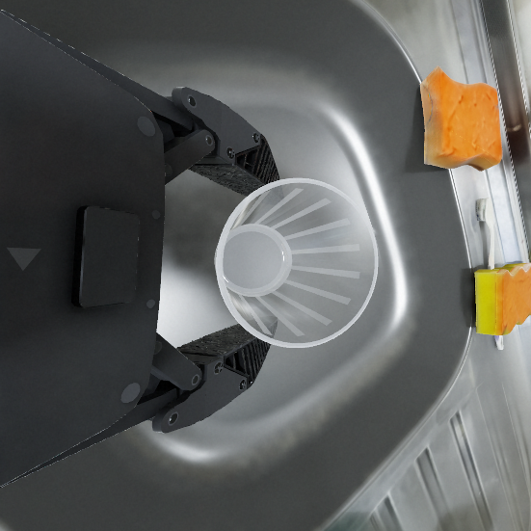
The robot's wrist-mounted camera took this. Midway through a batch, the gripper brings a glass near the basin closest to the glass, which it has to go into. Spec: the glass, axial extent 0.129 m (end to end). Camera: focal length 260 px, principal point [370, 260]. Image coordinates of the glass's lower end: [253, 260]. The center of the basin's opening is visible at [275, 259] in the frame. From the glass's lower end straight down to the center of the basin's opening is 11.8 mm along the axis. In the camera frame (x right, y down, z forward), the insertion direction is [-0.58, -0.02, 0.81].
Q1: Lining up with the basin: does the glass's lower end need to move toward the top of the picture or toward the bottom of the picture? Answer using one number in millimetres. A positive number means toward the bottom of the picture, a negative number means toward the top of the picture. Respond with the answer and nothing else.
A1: -0.6
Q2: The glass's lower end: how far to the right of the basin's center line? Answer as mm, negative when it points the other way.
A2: -23.5
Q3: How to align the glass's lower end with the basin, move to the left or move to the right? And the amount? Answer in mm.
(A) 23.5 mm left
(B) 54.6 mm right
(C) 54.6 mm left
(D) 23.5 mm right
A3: D
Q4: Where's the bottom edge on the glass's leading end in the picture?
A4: [253, 292]
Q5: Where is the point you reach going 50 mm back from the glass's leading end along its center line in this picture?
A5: [269, 260]
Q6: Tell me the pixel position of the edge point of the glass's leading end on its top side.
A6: [253, 227]
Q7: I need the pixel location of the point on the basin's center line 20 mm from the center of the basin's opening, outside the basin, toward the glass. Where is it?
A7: [281, 259]
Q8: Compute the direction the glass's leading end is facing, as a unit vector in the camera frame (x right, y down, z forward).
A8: [-0.61, -0.01, 0.80]
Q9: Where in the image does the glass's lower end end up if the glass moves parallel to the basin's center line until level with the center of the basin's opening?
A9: [250, 259]
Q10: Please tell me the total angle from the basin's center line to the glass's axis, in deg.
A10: 1.8°
